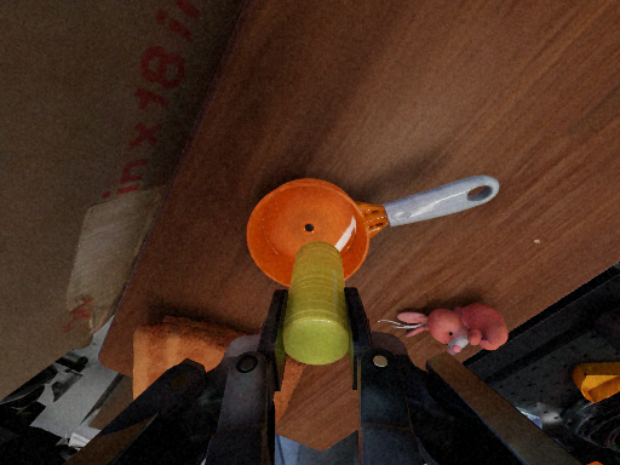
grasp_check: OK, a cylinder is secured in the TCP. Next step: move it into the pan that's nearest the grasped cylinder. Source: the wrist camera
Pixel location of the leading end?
(318, 260)
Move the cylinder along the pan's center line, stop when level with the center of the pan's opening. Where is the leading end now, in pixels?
(319, 238)
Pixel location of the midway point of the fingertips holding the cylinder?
(316, 306)
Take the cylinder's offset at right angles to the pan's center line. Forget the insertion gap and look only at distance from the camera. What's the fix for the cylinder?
Move it away from the camera.
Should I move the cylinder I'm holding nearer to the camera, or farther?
I should move it farther.
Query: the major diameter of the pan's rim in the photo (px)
117 px
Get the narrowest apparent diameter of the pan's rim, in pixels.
101 px
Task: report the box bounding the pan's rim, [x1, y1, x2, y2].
[249, 186, 366, 287]
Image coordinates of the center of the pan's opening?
(307, 242)
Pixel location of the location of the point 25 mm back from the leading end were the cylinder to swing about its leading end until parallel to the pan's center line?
(317, 287)
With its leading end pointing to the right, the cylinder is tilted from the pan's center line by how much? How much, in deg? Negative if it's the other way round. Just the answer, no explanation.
0.2
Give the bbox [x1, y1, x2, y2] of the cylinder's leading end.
[294, 240, 342, 279]
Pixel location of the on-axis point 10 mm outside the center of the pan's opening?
(306, 249)
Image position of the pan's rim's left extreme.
(249, 238)
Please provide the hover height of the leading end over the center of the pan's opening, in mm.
28.2 mm
